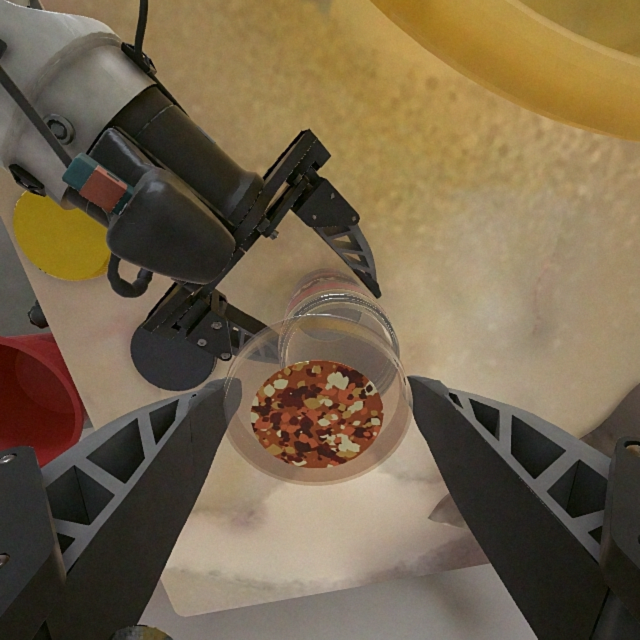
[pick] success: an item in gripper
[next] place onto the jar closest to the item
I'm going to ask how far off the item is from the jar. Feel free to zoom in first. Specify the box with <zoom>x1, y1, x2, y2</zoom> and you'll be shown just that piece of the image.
<zoom>200, 240, 500, 540</zoom>
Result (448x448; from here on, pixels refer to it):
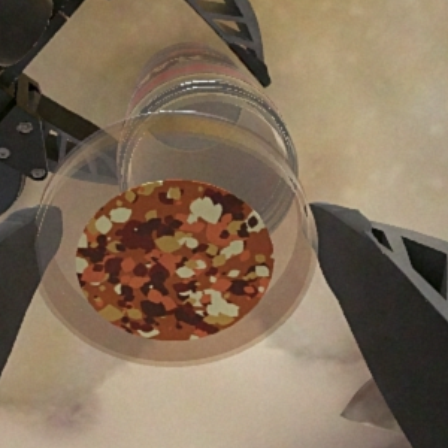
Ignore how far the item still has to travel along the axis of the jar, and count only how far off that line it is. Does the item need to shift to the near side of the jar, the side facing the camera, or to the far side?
far
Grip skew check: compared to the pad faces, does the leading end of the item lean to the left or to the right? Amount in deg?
0°
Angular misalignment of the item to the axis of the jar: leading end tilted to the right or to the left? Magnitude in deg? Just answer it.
1° right
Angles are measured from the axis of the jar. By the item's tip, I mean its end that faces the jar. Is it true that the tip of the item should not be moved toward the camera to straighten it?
Yes
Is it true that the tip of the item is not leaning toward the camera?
No
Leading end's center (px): (174, 233)
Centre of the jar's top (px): (210, 182)
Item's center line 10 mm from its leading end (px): (175, 260)
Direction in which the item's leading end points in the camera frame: [-0.03, -0.38, 0.92]
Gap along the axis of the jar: 38 mm
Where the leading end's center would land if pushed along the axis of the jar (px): (171, 175)
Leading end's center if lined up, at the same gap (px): (224, 242)
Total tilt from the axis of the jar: 7°
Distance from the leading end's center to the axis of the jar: 13 mm
